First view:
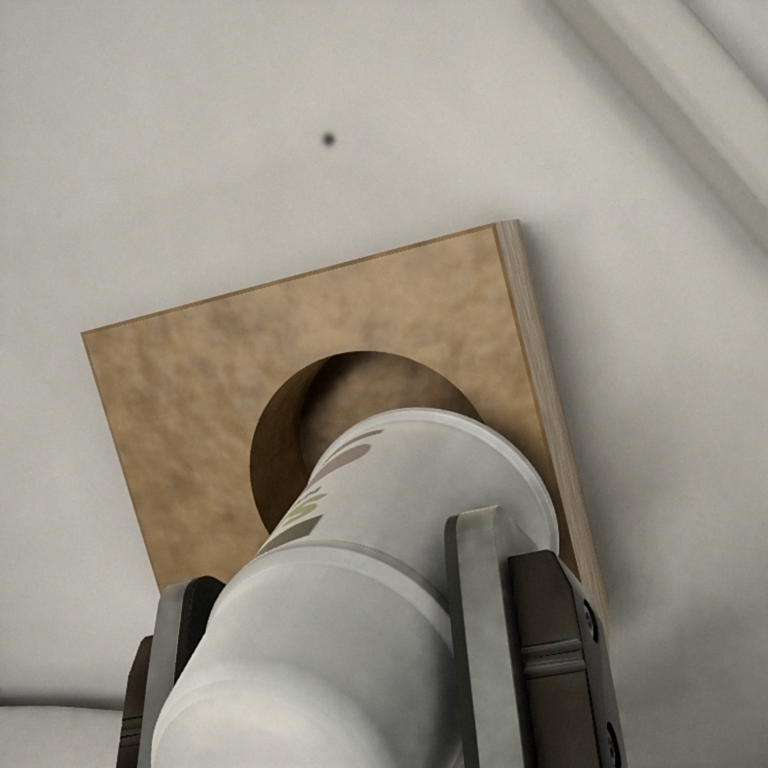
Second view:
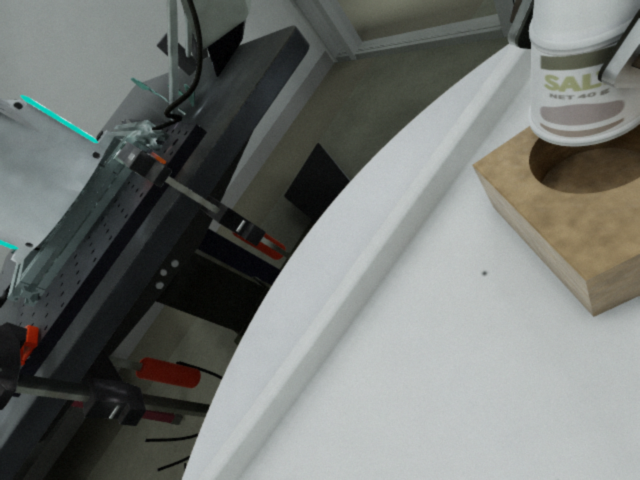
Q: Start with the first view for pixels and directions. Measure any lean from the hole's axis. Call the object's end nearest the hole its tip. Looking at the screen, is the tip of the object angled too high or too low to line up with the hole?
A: Too high

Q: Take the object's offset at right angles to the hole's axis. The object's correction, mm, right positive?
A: -13.7 mm

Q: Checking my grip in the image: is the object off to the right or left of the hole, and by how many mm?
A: Right, 13.7 mm

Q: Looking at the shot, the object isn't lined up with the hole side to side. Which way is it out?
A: Right

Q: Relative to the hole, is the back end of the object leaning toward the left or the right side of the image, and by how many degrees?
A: Toward the left side, 3 degrees

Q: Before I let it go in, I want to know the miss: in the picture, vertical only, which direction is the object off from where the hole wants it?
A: Down

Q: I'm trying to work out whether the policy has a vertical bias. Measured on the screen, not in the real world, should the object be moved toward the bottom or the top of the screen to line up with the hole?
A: Top

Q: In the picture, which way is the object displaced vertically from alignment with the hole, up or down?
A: Down
